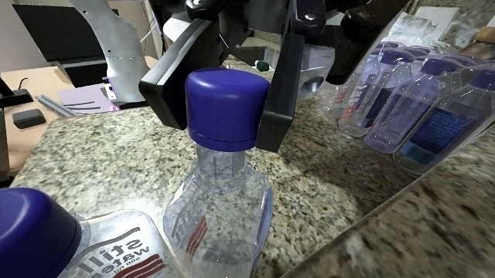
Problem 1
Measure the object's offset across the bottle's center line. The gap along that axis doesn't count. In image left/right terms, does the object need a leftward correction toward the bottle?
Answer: Yes

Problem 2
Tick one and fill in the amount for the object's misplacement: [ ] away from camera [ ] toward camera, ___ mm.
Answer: Toward camera, 8.2 mm

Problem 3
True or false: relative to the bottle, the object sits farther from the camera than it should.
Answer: False

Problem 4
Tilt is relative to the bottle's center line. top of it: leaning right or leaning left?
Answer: right

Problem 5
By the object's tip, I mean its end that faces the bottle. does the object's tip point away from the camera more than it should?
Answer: no

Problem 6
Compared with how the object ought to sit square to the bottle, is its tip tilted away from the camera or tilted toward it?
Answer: Toward it
